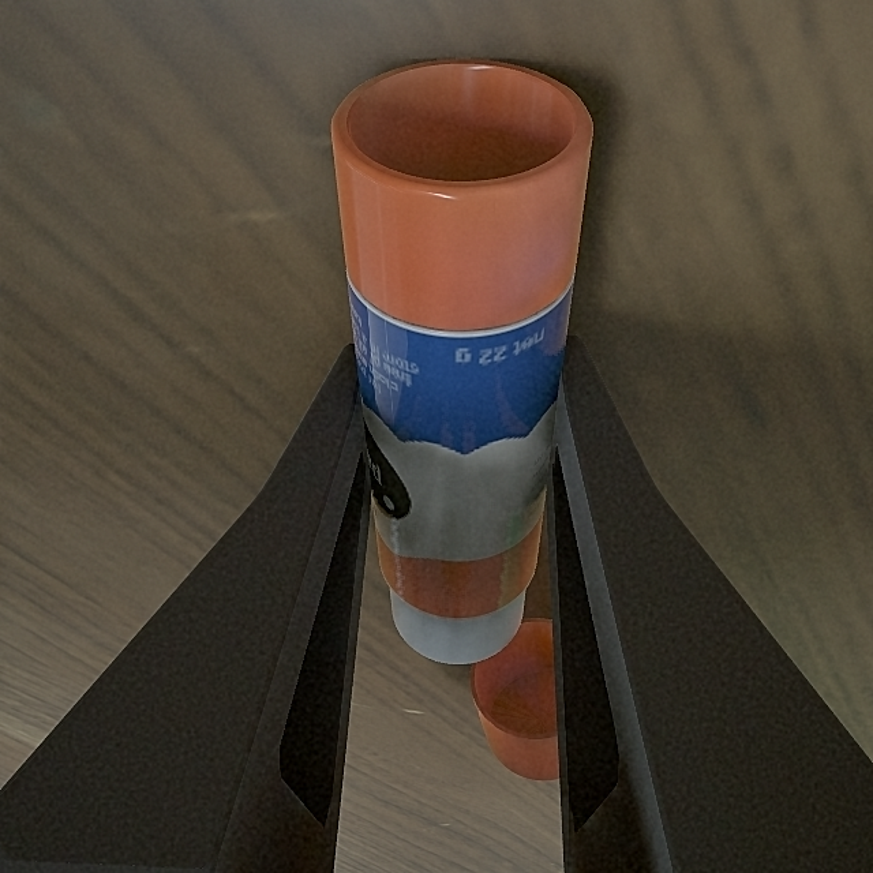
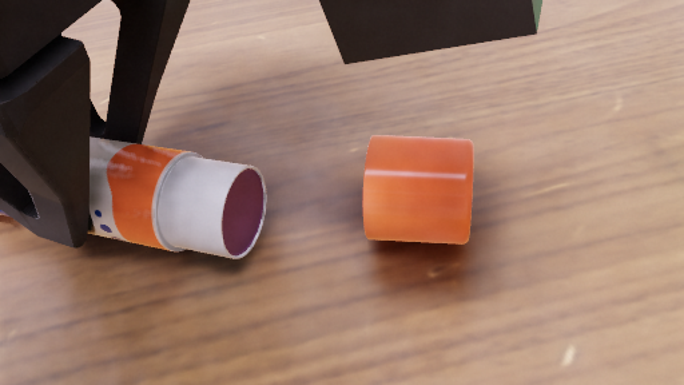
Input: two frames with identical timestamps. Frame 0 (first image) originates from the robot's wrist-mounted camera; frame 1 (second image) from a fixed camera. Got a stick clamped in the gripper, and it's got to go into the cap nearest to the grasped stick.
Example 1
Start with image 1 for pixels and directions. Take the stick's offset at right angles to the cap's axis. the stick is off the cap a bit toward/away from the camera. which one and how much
away, 1.9 mm
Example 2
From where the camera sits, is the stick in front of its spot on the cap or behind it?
behind
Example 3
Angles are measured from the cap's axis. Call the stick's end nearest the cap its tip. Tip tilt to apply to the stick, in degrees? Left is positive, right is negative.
-8°
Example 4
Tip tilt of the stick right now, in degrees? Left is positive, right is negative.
+8°
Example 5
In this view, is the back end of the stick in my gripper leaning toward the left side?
No
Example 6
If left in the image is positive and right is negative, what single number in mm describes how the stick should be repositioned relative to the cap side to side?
-11.6 mm
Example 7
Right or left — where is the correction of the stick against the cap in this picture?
Right
